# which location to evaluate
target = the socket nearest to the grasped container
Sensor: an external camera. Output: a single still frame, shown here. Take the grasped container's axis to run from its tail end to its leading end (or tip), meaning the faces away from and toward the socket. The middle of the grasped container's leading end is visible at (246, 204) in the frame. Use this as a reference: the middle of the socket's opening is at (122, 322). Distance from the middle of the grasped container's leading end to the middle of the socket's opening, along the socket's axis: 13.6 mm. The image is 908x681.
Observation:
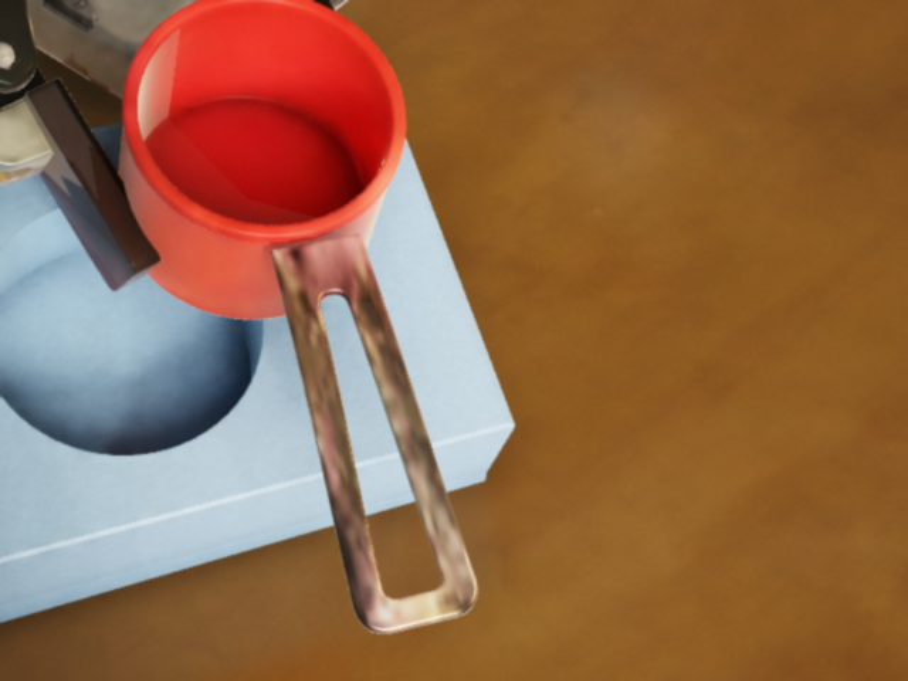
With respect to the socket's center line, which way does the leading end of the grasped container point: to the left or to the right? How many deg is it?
0°

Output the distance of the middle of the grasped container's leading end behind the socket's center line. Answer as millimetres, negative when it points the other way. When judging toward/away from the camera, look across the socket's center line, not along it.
23

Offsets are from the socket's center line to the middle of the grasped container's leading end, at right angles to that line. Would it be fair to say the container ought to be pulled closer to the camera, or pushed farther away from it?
pulled

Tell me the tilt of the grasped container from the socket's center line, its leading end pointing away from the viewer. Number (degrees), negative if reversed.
1

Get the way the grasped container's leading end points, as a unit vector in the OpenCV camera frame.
[-0.19, 0.40, 0.90]

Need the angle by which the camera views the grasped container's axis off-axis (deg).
28°

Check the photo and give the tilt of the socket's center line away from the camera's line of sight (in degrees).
25°

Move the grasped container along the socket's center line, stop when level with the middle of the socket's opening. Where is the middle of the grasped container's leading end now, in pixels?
(238, 236)

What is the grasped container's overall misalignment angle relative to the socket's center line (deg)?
1°
